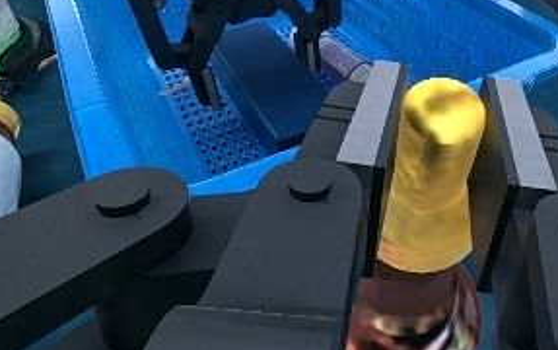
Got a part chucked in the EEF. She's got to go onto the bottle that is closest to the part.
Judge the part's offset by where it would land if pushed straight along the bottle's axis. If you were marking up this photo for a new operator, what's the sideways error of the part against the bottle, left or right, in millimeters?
Right, 3.2 mm

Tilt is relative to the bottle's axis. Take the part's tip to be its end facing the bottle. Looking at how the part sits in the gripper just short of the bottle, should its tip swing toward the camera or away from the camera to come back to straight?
Its tip should swing 16° toward the camera.

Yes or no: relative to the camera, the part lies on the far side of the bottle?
Yes

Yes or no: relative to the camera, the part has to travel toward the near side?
Yes

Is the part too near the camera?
No

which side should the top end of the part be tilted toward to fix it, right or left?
left

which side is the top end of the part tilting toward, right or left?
right
